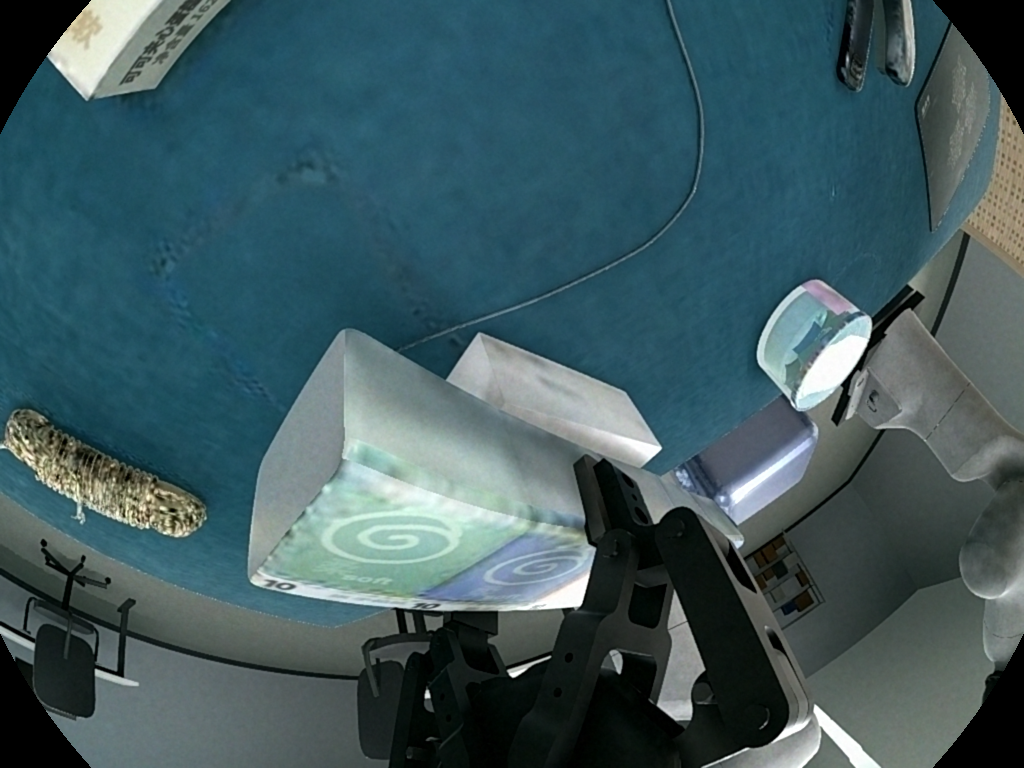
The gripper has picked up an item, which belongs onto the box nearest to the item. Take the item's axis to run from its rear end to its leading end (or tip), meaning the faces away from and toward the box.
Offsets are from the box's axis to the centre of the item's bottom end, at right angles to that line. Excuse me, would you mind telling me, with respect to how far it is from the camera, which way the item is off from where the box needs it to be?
Too near the camera
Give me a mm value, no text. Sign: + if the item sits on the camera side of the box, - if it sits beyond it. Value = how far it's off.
13.0
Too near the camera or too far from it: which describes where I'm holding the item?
Too near the camera.
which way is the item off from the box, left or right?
left
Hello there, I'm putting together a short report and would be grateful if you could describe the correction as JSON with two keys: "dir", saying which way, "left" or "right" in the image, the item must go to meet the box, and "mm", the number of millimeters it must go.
{"dir": "right", "mm": 4.1}
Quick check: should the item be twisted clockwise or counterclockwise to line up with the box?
counterclockwise
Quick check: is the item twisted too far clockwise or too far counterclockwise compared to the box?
clockwise
